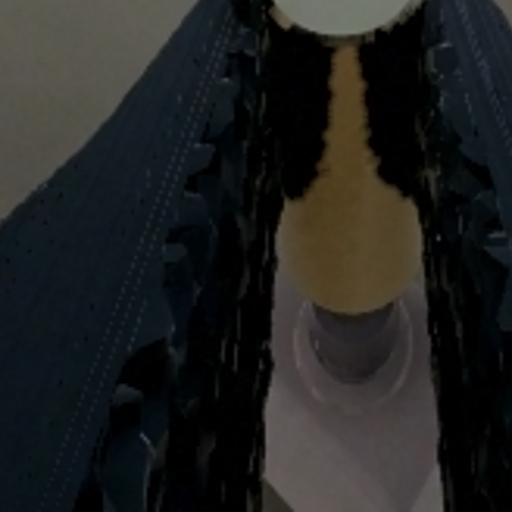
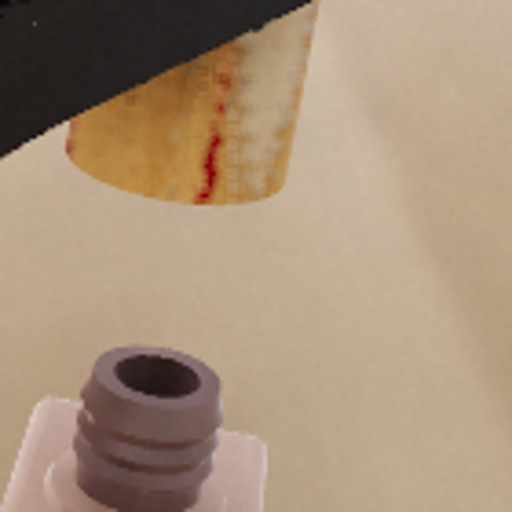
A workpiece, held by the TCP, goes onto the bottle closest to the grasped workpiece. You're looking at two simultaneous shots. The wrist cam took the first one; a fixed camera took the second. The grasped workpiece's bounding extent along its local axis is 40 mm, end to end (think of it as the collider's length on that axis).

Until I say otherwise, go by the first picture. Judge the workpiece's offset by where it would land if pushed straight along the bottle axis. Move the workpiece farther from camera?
Yes
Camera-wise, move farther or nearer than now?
Farther
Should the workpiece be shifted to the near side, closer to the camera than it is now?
No
